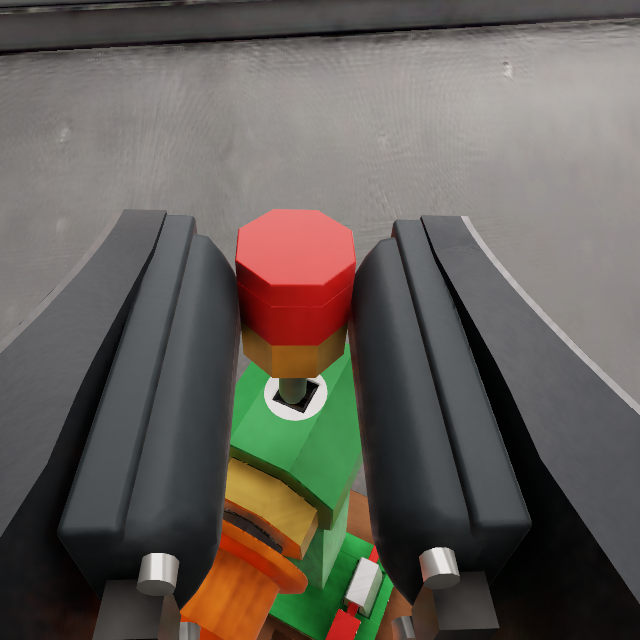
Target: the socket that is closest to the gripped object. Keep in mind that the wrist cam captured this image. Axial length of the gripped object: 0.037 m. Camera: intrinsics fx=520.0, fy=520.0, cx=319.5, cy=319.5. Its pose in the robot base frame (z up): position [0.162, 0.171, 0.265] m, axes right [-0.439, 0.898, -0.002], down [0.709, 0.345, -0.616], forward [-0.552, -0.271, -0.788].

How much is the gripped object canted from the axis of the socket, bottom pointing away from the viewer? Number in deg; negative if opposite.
-4
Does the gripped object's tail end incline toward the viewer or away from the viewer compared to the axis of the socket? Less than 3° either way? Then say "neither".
Away
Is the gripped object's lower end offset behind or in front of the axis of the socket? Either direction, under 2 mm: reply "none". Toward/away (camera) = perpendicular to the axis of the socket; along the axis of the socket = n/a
In front
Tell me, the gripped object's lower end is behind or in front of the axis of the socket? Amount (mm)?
5 mm in front
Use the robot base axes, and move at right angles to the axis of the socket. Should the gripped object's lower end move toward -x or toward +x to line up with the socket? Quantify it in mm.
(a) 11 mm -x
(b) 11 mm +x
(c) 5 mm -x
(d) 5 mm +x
c
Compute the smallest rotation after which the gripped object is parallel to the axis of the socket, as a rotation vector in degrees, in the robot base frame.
[1, 5, 0]
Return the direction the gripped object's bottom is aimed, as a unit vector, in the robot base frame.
[0.09, -0.02, -1.00]
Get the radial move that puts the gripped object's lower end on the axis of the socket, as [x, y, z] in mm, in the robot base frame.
[-5.0, -2.2, 0.0]
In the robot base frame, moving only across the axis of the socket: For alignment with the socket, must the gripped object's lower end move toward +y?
No
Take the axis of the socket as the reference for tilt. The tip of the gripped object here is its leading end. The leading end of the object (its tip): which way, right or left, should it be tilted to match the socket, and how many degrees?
Right, 3°
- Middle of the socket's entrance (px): (295, 391)
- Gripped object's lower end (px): (292, 396)
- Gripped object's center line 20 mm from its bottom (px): (294, 326)
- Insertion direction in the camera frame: [0.00, 0.62, 0.79]
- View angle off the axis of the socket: 30°
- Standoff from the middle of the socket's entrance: 8 mm
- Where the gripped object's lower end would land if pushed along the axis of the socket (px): (294, 415)
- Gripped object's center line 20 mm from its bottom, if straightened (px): (286, 333)
